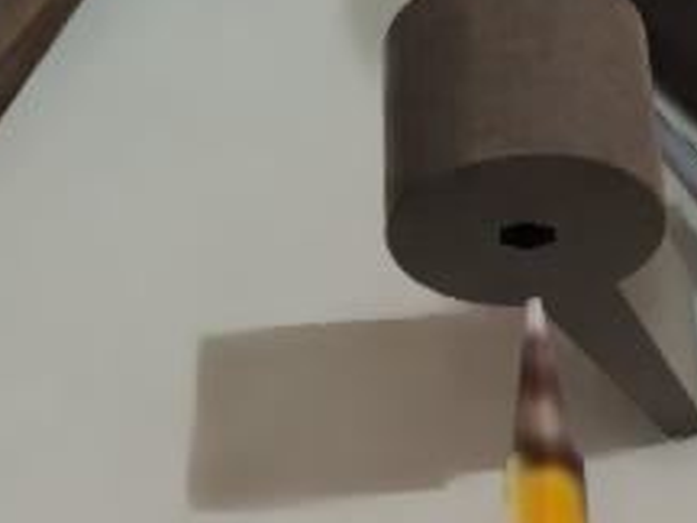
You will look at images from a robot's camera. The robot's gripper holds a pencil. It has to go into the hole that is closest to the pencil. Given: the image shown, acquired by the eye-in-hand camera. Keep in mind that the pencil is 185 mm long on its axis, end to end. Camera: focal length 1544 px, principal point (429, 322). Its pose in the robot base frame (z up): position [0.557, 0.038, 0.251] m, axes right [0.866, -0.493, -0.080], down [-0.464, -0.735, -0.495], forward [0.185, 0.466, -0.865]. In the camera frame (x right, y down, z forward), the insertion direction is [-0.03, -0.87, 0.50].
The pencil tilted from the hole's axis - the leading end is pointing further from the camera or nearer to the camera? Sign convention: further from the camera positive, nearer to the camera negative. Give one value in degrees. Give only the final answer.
0
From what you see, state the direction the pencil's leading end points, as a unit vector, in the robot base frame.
[0.48, 0.88, 0.00]
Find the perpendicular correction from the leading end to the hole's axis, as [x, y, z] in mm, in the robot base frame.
[-0.3, 0.1, -6.0]
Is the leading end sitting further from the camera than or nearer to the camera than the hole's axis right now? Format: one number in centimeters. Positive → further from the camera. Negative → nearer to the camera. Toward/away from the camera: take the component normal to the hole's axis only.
-0.60
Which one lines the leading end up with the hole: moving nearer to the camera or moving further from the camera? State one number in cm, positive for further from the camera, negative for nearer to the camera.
+0.60
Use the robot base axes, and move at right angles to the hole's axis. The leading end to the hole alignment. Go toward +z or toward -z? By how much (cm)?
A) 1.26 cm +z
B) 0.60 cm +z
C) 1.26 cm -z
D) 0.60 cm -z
D
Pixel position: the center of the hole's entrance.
(526, 236)
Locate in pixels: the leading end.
(533, 300)
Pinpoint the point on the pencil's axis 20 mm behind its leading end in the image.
(541, 438)
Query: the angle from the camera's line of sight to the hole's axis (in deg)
57°
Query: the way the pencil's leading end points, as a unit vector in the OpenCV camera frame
[-0.02, -0.87, 0.50]
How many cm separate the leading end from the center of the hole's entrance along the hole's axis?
1.40 cm
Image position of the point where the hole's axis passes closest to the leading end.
(532, 323)
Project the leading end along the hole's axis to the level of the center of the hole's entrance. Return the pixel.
(527, 211)
